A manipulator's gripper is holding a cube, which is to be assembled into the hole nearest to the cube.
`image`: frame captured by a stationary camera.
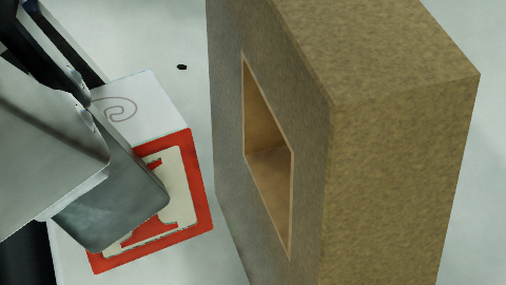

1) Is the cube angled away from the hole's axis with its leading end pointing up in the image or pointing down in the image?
Up
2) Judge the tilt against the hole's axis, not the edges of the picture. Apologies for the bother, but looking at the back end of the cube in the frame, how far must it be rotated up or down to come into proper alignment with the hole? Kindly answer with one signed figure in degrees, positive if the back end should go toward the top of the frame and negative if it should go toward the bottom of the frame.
+8°
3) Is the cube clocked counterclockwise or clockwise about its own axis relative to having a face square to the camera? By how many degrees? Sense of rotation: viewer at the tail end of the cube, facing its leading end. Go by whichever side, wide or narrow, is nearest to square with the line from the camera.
36 deg clockwise
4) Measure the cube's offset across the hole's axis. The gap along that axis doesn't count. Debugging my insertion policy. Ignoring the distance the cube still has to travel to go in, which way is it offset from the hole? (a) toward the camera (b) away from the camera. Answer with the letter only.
b
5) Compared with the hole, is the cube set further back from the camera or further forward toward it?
Further back
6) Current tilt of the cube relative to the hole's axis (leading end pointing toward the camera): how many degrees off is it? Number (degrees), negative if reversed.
-1
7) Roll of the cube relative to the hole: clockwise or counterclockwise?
Counterclockwise
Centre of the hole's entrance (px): (265, 154)
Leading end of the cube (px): (182, 145)
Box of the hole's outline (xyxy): [243, 57, 291, 253]
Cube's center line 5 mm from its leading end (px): (162, 153)
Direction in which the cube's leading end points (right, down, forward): [0.93, -0.32, 0.19]
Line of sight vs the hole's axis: 77 deg
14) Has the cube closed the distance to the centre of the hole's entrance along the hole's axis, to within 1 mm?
No
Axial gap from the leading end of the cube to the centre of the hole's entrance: 15.6 mm
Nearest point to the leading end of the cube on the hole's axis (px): (197, 170)
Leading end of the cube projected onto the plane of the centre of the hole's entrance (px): (244, 131)
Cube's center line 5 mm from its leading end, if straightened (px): (161, 150)
